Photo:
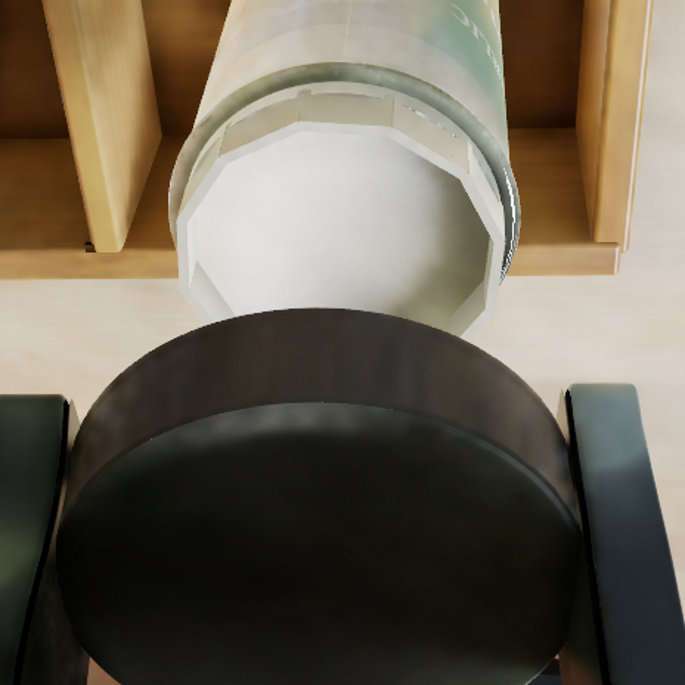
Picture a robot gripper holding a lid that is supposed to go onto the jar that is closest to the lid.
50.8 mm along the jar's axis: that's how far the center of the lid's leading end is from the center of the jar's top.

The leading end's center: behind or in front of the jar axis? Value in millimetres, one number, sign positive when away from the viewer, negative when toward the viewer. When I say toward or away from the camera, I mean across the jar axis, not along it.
-7.5
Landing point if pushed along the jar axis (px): [348, 220]
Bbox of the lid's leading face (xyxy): [68, 307, 573, 653]
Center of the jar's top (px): [337, 266]
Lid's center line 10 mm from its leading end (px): [318, 579]
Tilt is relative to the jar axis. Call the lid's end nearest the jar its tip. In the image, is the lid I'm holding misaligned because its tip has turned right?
No
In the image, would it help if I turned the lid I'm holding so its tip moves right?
Yes
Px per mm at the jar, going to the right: 7.5
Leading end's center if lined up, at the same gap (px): [306, 551]
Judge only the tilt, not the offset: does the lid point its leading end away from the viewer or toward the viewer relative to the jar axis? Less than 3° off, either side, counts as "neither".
neither
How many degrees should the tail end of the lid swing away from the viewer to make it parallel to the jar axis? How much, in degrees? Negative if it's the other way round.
-1
